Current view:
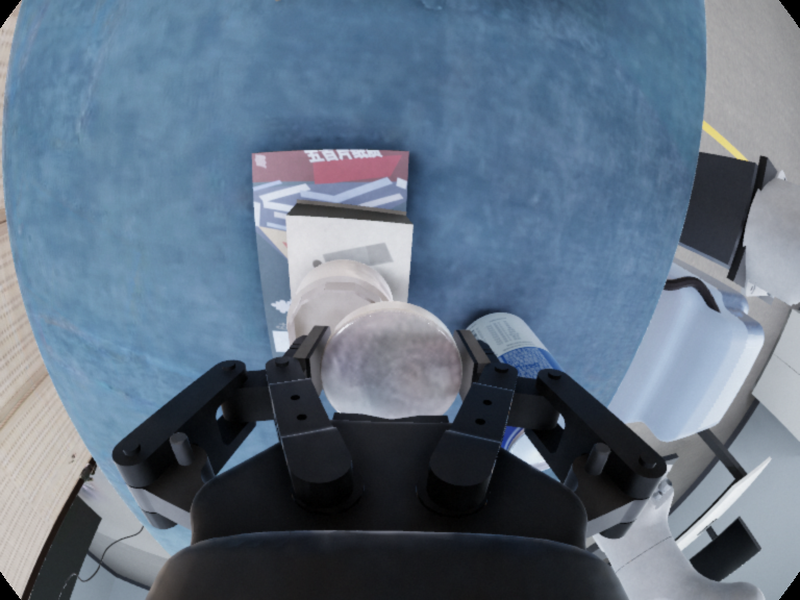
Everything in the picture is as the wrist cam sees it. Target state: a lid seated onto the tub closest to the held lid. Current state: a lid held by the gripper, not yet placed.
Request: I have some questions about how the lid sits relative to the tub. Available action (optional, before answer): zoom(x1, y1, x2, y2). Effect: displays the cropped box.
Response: zoom(160, 140, 530, 510)
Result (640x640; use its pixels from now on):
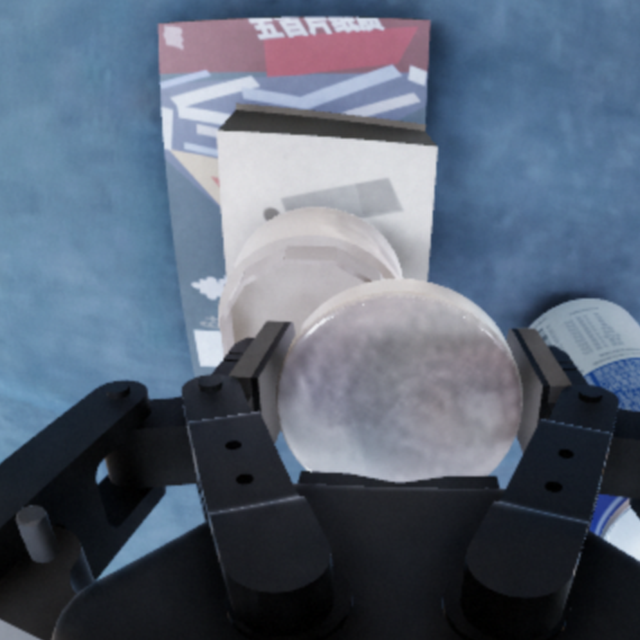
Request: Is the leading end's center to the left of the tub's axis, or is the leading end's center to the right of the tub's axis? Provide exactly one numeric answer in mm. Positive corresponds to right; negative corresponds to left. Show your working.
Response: Leading end at (399, 388), tub at (310, 344)
Gap along the axis ≈ 18.5 mm
Pushed straight on, it lands at (394, 349)
Its miss has a component of 83.9 px right
Scale that way ≈ 3.61 px/mm
Offset = 83.9 / 3.61 = 23.2 mm
Final answer: 23.2
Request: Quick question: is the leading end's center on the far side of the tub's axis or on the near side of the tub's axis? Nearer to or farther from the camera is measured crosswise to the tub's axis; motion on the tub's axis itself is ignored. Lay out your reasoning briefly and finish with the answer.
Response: Leading end at (399, 388), tub at (310, 344)
Gap along the axis ≈ 18.5 mm
Pushed straight on, it lands at (394, 349)
Its miss has a component of 5.4 px to the far side
Scale that way ≈ 3.05 px/mm
Offset = 5.4 / 3.05 = 1.8 mm
Final answer: Far side
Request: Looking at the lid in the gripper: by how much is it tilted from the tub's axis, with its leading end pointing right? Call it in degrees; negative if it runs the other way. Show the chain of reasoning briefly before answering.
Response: Leading end at (399, 388)
10 mm back along its center line: (399, 407)
If it were straight, that would be at (402, 413)
The difference has a component of 3.7 px left
At about 4.22 px/mm, that's 3.7 / 4.22 = 0.9 mm
Its tail end leans asin(0.9 / 10) = 5° that way, so its leading end points right
Final answer: 5
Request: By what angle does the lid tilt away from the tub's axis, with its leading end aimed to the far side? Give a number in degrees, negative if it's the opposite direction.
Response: 9
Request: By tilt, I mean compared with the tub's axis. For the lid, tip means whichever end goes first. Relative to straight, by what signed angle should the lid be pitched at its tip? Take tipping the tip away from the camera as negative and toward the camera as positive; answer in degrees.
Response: +9°
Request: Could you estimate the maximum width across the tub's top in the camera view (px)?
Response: 187
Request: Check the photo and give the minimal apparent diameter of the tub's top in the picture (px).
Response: 157
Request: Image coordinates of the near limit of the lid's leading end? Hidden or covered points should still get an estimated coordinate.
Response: (404, 277)
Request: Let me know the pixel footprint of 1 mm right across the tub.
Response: 3.6
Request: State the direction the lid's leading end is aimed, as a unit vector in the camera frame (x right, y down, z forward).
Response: [-0.01, -0.28, 0.96]
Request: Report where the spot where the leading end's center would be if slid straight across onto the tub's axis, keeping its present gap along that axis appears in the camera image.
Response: (306, 383)
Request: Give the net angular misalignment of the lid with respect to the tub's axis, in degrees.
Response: 10
